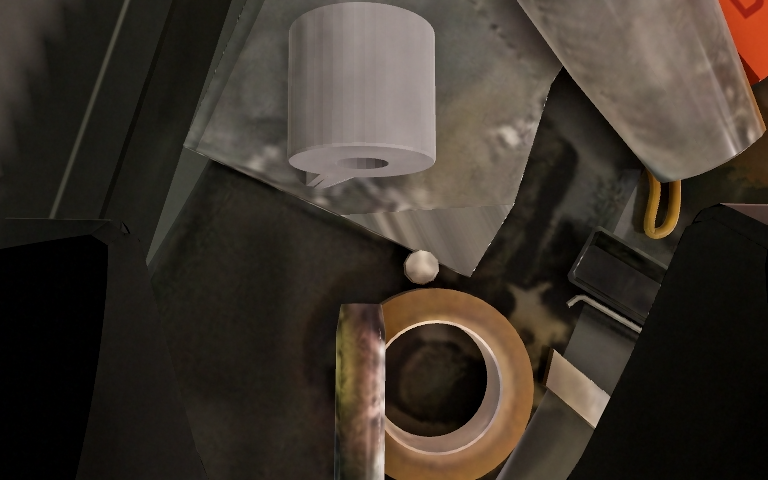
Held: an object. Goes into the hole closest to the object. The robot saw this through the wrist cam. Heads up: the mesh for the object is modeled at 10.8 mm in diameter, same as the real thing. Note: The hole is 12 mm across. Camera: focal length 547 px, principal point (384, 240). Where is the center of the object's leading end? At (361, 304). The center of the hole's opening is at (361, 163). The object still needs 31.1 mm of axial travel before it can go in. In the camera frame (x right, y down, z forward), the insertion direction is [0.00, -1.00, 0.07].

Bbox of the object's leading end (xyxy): [340, 303, 382, 305]
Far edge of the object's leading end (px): (361, 305)
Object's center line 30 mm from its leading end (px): (359, 446)
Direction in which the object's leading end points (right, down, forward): [0.01, -0.99, 0.17]
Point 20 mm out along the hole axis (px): (361, 253)
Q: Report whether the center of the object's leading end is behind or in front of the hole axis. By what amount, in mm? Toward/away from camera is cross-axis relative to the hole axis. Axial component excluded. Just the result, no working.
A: Behind, 2.7 mm
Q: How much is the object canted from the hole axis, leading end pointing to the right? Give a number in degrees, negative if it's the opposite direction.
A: 0.6
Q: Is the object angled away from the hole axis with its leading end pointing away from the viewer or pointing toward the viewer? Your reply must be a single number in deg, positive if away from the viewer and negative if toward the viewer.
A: 5.2
